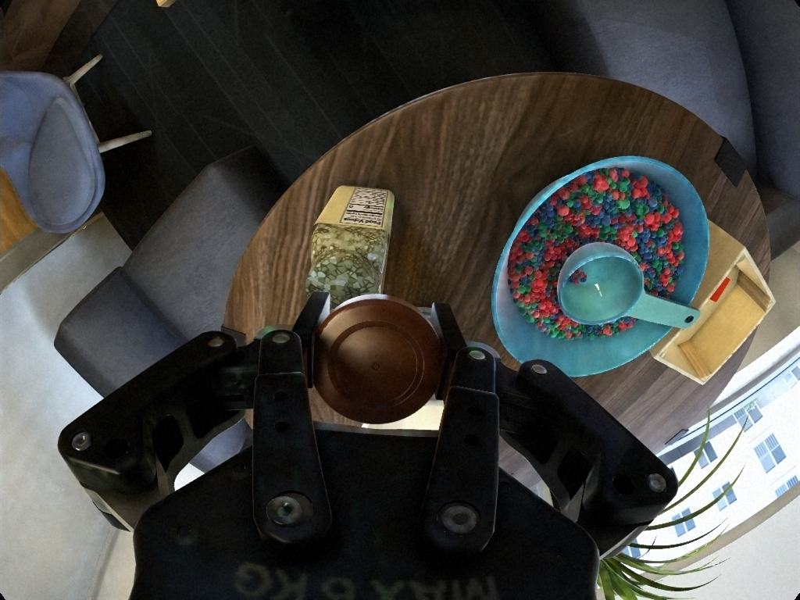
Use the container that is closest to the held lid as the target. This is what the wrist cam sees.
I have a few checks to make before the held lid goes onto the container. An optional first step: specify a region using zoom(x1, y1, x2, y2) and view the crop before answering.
zoom(240, 170, 490, 420)
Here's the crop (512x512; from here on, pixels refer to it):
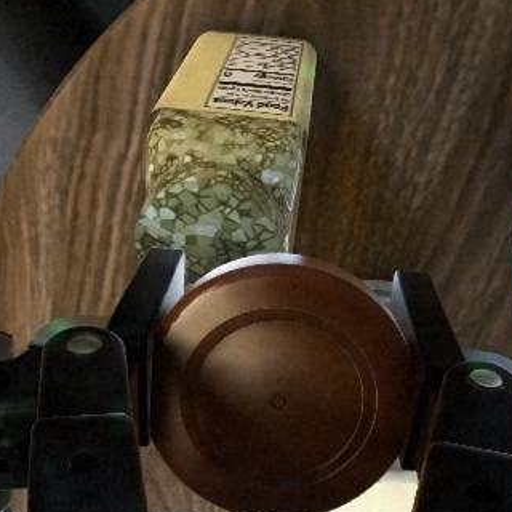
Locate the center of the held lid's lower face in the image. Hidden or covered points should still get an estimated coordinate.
(280, 379)
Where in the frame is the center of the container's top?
(203, 250)
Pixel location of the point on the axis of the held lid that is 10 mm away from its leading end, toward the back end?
(278, 399)
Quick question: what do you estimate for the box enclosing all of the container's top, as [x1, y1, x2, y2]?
[127, 182, 282, 311]
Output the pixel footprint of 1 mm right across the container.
4.3
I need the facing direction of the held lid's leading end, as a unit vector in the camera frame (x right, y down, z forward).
[-0.04, -0.16, 0.99]
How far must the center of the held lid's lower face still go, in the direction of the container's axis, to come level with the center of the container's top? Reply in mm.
45.4 mm
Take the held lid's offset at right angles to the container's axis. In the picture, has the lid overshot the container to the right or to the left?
It has overshot to the right.
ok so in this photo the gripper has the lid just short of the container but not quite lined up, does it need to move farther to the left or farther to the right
farther to the left
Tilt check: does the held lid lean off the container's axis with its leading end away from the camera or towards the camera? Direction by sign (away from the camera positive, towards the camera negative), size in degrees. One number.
+26
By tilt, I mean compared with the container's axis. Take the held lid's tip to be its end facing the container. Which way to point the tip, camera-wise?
Toward the camera.
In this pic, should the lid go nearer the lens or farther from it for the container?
Farther
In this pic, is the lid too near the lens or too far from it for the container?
Too near
